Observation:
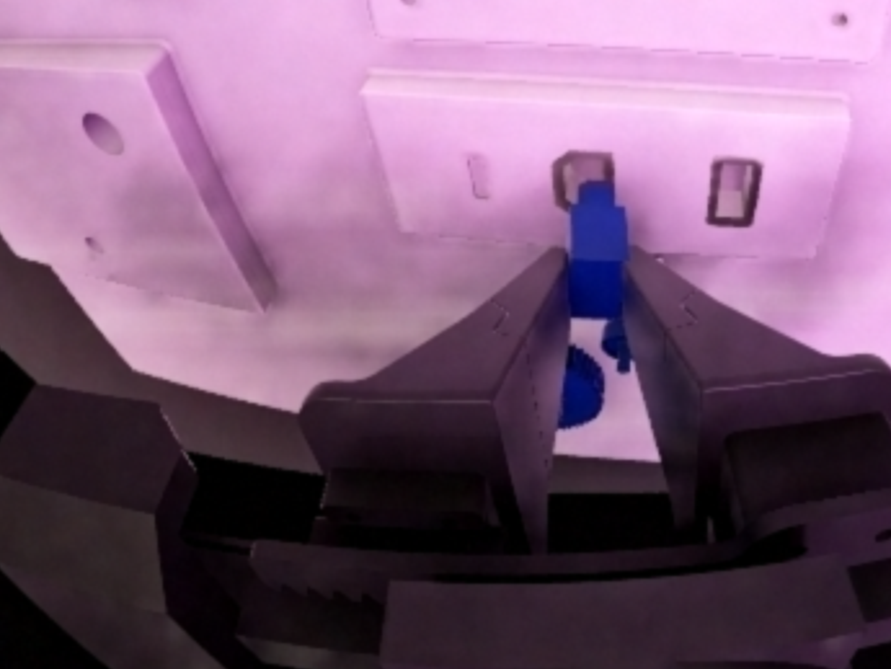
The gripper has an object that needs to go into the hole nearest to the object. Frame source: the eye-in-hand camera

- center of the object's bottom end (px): [592, 204]
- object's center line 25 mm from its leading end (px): [595, 286]
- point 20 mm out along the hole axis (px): [572, 247]
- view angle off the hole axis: 45 deg
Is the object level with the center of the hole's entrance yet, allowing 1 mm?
no
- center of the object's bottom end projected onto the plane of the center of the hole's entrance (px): [595, 186]
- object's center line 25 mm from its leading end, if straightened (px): [578, 287]
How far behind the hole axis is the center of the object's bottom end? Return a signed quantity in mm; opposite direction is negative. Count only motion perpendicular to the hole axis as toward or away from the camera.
-0.7
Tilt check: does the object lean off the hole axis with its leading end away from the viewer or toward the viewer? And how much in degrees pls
away, 2 deg
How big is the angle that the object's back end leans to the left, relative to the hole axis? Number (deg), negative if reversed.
-8
